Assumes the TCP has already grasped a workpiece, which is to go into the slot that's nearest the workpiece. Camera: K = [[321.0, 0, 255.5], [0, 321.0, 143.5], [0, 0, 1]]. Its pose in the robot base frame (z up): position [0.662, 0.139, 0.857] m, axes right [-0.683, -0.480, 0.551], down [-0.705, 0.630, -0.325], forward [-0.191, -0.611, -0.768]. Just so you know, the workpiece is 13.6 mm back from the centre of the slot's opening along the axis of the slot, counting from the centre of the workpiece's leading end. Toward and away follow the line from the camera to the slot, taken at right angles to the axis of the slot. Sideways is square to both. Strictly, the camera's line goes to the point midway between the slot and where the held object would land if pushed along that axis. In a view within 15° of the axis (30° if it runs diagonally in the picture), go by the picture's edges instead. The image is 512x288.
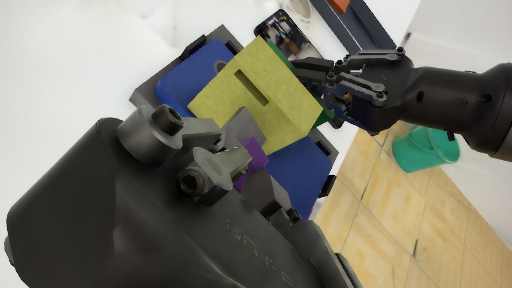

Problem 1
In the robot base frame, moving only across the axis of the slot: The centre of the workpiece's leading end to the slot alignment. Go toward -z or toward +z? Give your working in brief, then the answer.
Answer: Move to the right ≈ -16.0 mm, along [-0.99, 0.00, 0.14]
Move away from the viewer ≈ -9.0 mm, along [-0.14, 0.00, -0.99]
z: -16.0 × 0.14 + -9.0 × -0.99 = 6.7 mm
Final answer: +z

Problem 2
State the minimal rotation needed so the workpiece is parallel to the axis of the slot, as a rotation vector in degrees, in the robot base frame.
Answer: [-2, 0, 1]

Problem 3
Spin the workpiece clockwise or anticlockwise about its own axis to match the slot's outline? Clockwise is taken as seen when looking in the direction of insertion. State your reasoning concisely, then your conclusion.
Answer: Across its leading end, its midline runs from x=242, y=106 to x=264, y=140
Matched to the slot, that would run from x=239, y=108 to x=267, y=138
So it's rolled about 14° clockwise
Final answer: anticlockwise

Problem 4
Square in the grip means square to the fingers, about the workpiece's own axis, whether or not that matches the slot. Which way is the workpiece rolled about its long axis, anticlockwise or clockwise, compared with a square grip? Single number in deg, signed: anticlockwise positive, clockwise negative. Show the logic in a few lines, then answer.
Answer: Across its leading end, its midline runs from x=242, y=106 to x=264, y=140
Square in the fingers, that would run from x=239, y=107 to x=267, y=138
So it's rolled about 13° clockwise
Final answer: -13

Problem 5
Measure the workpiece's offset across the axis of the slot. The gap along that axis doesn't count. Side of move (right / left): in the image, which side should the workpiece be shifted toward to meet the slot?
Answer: Left

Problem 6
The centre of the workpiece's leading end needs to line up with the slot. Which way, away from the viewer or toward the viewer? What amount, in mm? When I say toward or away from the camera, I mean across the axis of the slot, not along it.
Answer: 9.0 mm toward

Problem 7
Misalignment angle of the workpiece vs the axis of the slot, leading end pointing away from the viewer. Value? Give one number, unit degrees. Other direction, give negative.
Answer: 2

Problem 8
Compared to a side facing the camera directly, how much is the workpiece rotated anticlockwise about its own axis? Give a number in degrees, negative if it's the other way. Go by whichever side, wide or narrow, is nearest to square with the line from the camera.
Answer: -25

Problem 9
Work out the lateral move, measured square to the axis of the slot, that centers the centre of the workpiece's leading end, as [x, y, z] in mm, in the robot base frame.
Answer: [17.1, 0.0, 6.7]

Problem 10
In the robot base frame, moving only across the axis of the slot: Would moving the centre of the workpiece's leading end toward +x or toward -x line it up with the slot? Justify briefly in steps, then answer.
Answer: Move to the right ≈ -16.0 mm, along [-0.99, 0.00, 0.14]
Move away from the viewer ≈ -9.0 mm, along [-0.14, 0.00, -0.99]
x: -16.0 × -0.99 + -9.0 × -0.14 = 17.1 mm
Final answer: +x
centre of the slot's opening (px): x=251, y=88
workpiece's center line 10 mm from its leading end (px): x=246, y=132
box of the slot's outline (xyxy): [233, 68, 269, 106]
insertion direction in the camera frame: [0.48, -0.63, 0.61]
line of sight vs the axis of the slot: 45°
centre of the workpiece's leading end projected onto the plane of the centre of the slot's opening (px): x=263, y=111
